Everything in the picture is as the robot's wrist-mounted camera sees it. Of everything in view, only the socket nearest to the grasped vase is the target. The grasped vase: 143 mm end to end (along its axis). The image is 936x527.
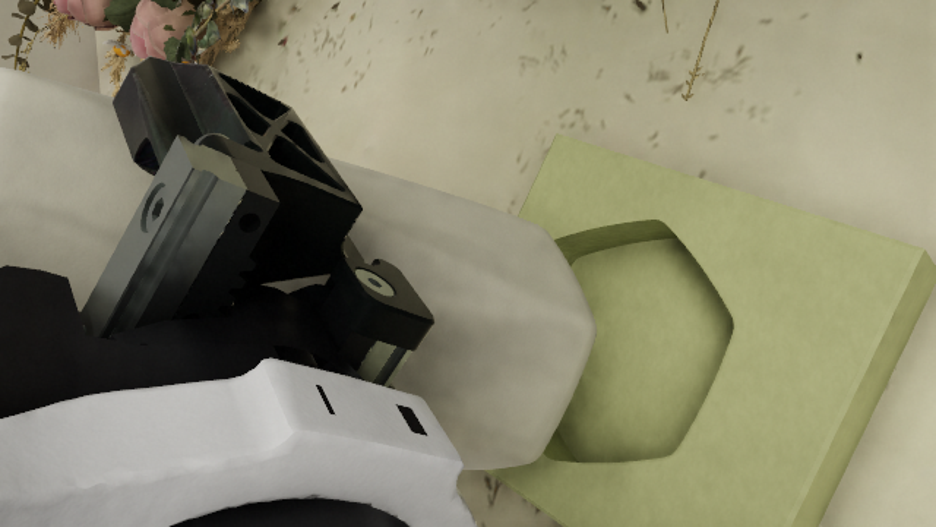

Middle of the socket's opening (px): (603, 339)
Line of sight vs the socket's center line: 29.6 deg
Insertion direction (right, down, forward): [0.59, 0.26, 0.76]
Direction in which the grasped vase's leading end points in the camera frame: [0.69, 0.28, 0.67]
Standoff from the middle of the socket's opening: 20 mm
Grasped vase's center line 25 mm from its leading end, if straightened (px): (438, 331)
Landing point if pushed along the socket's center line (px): (529, 360)

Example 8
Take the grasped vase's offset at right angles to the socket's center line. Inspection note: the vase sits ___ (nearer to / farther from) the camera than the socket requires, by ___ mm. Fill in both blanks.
Farther from, 22 mm

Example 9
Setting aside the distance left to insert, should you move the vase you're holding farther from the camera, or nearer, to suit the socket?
Nearer

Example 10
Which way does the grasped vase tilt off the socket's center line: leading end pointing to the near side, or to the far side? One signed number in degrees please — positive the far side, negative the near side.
-7.7

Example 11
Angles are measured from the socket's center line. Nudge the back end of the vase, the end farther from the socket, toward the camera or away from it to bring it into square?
Toward the camera

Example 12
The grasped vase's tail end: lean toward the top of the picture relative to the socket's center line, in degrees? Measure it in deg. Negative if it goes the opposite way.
0.0
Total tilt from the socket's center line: 7.7 deg
